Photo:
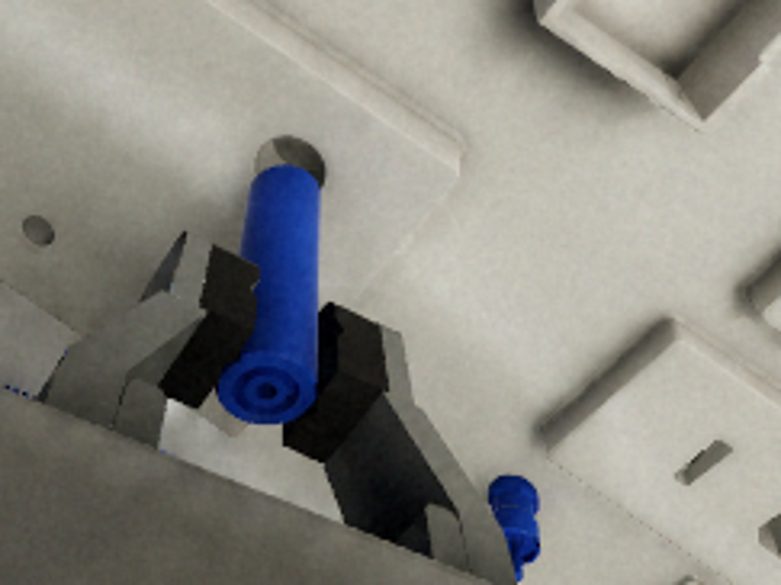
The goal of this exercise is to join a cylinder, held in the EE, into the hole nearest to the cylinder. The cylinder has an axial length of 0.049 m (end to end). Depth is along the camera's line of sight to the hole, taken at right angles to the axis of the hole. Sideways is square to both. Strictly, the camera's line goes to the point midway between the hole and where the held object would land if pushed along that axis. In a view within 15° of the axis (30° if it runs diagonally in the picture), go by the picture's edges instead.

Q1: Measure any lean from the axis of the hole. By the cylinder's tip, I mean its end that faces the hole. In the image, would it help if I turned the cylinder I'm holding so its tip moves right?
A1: Yes
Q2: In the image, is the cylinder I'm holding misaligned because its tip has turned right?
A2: No
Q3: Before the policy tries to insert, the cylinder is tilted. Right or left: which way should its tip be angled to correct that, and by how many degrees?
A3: Right, 13 degrees
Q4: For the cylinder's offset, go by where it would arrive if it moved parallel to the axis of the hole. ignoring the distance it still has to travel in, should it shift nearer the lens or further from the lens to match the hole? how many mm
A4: nearer the lens, 3.0 mm
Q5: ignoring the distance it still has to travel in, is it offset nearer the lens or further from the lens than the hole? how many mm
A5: further from the lens, 3.0 mm
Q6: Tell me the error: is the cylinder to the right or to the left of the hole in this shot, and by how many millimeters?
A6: To the right, 1.5 millimeters
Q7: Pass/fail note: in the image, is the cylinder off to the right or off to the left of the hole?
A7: Off to the right
